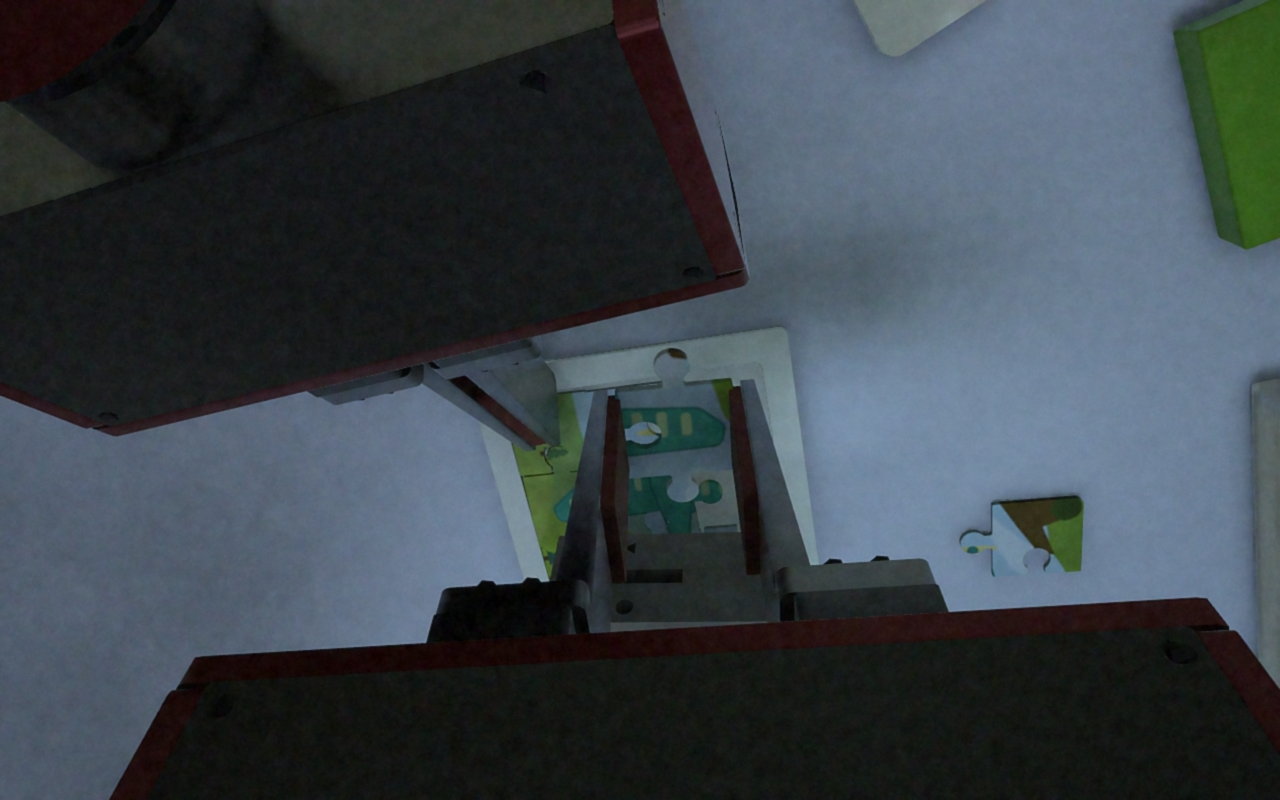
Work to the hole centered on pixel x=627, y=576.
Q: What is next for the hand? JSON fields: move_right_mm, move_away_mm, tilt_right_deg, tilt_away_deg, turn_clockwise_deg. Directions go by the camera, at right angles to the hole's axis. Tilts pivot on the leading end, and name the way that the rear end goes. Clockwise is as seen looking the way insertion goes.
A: {"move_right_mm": -18.6, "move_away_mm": -0.6, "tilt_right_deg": -1, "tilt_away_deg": 1, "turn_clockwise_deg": 6}
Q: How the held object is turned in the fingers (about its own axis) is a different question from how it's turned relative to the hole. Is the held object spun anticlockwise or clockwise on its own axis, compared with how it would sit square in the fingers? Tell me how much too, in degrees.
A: anticlockwise, 1°
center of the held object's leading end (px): (683, 499)
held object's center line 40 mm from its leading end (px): (672, 381)
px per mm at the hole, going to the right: 3.5
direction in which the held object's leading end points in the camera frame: [0.10, 0.78, 0.62]
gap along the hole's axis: 26.1 mm
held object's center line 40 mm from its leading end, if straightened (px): (668, 380)
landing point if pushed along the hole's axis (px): (691, 564)
